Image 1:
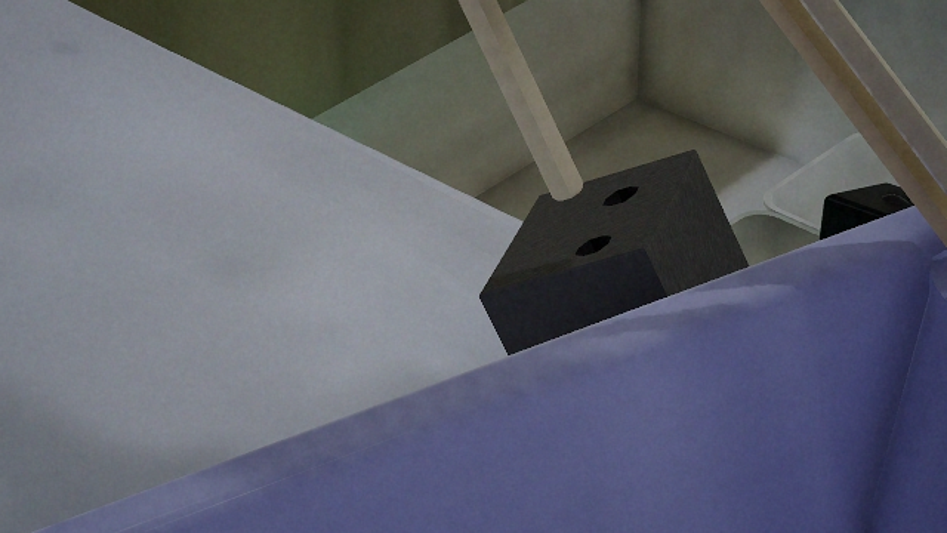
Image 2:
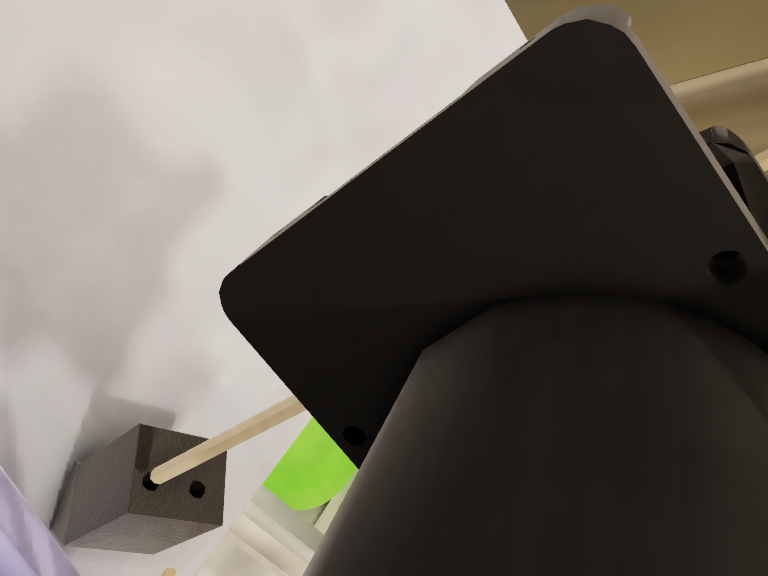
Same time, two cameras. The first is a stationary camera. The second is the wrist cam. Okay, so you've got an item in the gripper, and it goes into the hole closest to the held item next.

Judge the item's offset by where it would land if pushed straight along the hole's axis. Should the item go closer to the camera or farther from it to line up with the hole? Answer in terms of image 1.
Farther
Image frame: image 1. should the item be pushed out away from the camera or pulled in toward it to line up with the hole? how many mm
pushed out away from the camera, 5.2 mm
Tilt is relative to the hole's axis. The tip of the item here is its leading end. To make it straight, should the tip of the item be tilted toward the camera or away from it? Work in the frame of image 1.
The tip should be tilted 4° away from the camera.
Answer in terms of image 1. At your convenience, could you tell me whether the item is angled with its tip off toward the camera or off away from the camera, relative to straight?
Toward
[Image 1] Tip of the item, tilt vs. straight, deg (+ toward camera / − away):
4°
